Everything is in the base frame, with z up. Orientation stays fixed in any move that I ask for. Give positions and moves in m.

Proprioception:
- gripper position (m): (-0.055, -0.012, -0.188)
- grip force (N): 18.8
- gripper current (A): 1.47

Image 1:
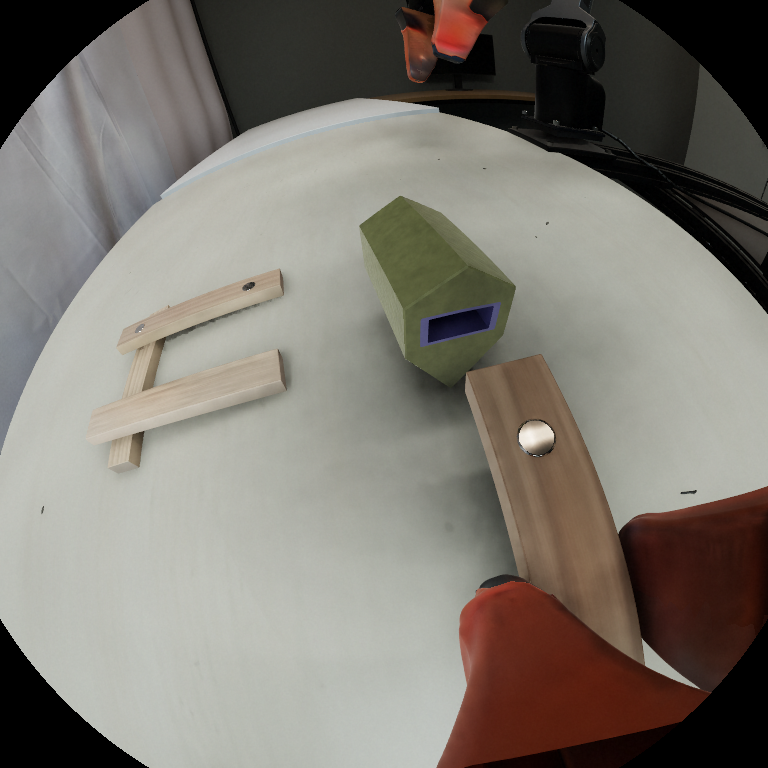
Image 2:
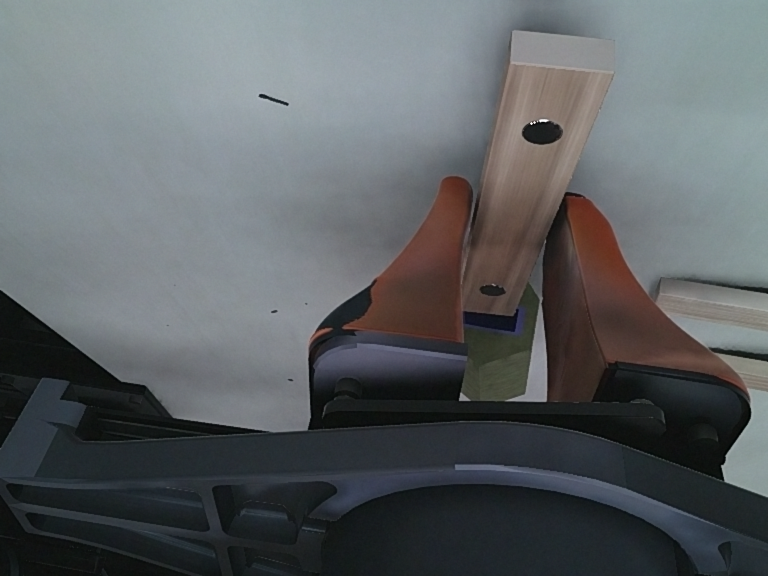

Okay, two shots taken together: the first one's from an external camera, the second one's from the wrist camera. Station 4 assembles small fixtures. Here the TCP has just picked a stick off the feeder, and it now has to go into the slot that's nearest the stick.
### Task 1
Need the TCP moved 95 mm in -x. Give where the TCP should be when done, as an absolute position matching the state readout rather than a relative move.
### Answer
(-0.150, -0.012, -0.188)
